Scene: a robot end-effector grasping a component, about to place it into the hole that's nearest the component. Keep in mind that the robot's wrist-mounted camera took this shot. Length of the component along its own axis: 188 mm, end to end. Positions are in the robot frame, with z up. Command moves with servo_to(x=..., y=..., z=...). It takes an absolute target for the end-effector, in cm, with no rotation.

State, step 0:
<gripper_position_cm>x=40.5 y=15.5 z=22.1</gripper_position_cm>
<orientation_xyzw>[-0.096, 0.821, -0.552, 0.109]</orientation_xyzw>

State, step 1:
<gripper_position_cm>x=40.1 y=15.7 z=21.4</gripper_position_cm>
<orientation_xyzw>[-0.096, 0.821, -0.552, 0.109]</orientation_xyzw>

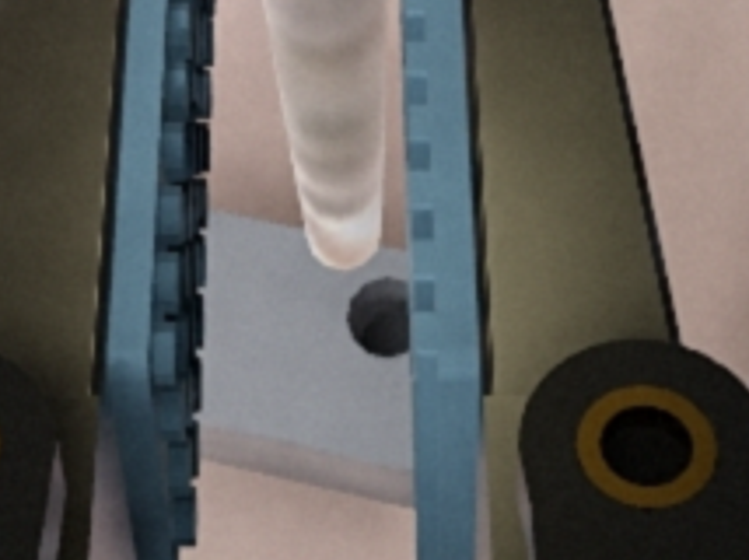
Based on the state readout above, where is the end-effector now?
x=40.1 y=15.7 z=21.4
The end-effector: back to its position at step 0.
servo_to(x=40.5, y=15.5, z=22.1)
